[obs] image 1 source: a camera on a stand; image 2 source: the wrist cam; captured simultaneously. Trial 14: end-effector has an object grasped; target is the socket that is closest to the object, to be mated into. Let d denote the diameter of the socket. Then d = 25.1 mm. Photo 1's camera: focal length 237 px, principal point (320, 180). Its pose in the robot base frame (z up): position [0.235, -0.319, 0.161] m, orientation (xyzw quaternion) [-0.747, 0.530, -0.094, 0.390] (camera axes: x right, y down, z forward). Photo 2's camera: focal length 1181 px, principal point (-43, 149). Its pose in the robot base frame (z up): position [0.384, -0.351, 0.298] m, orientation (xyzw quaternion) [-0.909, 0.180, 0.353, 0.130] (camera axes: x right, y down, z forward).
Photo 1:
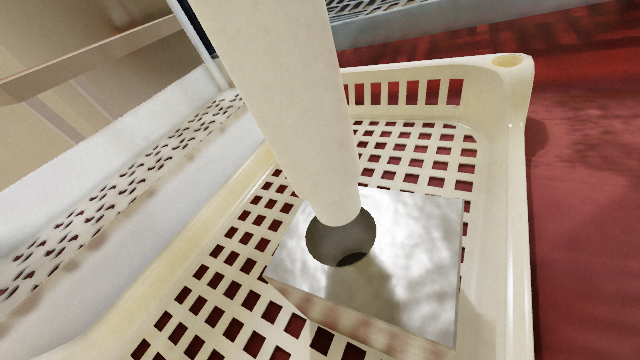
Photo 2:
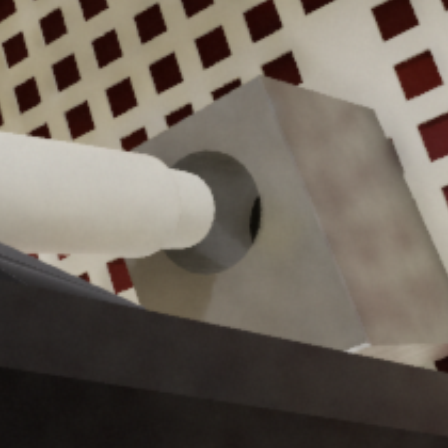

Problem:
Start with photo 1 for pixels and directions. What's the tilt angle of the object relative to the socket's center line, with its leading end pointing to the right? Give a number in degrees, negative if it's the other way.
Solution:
0
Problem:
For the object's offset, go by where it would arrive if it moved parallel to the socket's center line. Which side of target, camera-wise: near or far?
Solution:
Far.
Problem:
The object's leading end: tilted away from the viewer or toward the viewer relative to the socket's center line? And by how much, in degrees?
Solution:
Away, 1°
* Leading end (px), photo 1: (337, 205)
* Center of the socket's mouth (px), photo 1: (339, 231)
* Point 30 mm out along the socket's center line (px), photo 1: (314, 169)
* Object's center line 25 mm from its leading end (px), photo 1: (314, 144)
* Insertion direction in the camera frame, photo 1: [0.27, 0.68, 0.68]
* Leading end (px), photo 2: (181, 210)
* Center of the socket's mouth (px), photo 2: (205, 212)
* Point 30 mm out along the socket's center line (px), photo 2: (117, 200)
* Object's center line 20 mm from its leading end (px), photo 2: (119, 203)
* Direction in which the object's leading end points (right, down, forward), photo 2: [0.70, 0.09, 0.71]
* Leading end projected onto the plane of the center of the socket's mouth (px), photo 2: (215, 214)
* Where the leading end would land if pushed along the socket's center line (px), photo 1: (345, 227)
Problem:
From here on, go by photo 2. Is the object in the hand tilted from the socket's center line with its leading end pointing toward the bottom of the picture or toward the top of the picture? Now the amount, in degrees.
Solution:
Up, 1°
